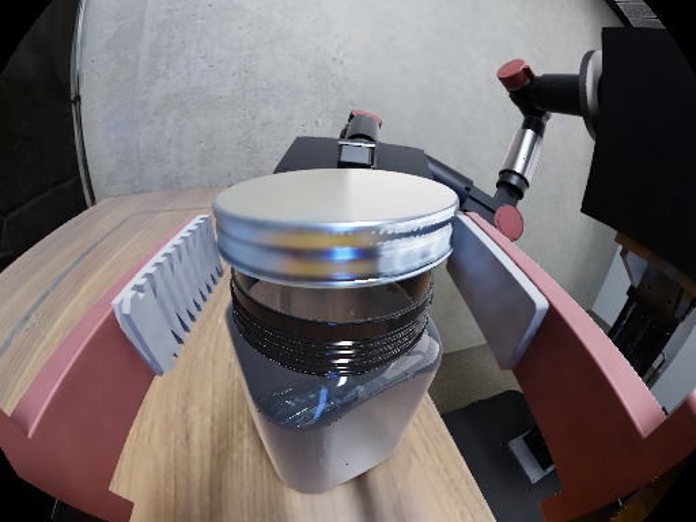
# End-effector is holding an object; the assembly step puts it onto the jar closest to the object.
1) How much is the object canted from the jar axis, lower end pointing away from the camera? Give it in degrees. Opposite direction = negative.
0
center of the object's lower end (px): (336, 227)
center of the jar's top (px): (333, 257)
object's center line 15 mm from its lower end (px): (335, 186)
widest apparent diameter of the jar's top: 204 px
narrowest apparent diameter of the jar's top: 101 px
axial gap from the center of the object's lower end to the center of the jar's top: 0.012 m
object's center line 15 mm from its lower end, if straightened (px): (339, 186)
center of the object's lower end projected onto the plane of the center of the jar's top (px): (334, 257)
